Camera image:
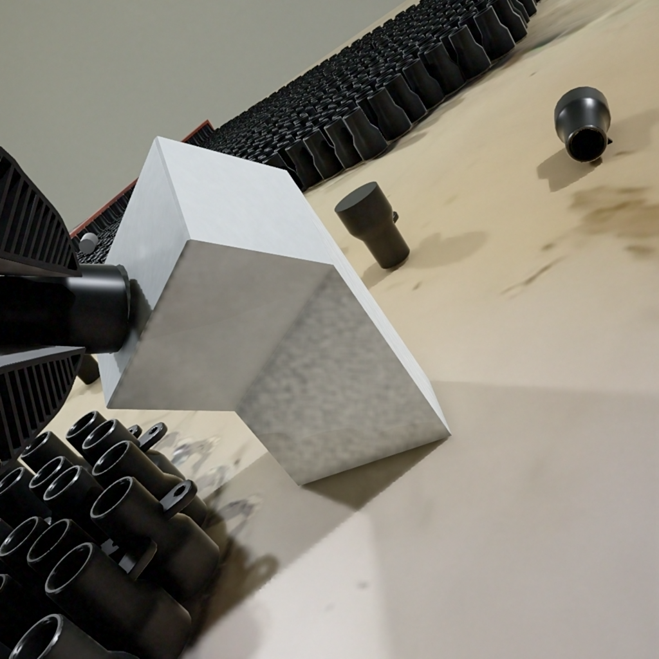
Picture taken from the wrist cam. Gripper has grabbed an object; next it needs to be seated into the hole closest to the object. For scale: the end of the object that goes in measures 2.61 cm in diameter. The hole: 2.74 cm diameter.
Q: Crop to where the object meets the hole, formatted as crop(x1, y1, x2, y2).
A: crop(0, 180, 210, 390)
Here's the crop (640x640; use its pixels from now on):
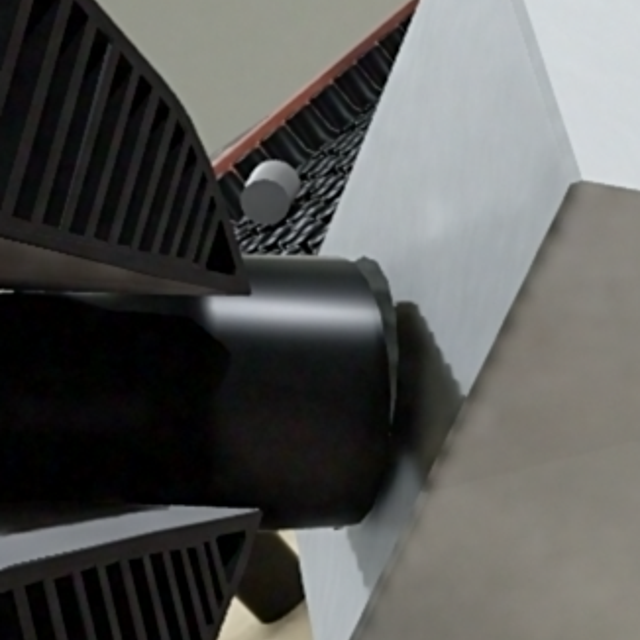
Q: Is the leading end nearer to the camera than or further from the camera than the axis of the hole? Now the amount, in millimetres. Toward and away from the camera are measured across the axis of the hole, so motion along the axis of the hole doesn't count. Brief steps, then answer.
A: Leading end at x=342, y=392, hole at x=349, y=393
Gap along the axis ≈ 2.5 mm
Pushed straight in, it lands at x=367, y=394
Its miss has a component of 18.2 px nearer to the camera
Scale that way ≈ 3.24 px/mm
Offset = 18.2 / 3.24 = 5.6 mm
Final answer: Nearer, 5.6 mm
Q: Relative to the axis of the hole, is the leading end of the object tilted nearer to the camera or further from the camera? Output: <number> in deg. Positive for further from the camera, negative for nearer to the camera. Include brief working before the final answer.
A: Leading end at x=342, y=392
20 mm back along its center line: x=124, y=397
If it were straight, that would be at x=124, y=369
The difference has a component of 1.2 px nearer to the camera
At about 2.49 px/mm, that's 1.2 / 2.49 = 0.5 mm
Its tail end leans asin(0.5 / 20) = 1° that way, so its leading end points further from the camera
Final answer: 1
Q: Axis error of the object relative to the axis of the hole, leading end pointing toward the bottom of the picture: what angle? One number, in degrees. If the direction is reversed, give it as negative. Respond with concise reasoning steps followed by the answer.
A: Leading end at x=342, y=392
20 mm back along its center line: x=124, y=397
If it were straight, that would be at x=124, y=369
The difference has a component of 27.6 px toward the bottom of the picture
At about 10.92 px/mm, that's 27.6 / 10.92 = 2.5 mm
Its tail end leans asin(2.5 / 20) = 7° that way, so its leading end points toward the top of the picture
Final answer: -7
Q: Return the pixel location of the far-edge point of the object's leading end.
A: x=299, y=388
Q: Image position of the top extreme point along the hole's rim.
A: x=364, y=255
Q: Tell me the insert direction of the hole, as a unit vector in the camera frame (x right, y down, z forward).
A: [0.81, 0.09, 0.58]
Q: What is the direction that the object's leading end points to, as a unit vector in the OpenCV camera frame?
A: [0.80, -0.04, 0.60]
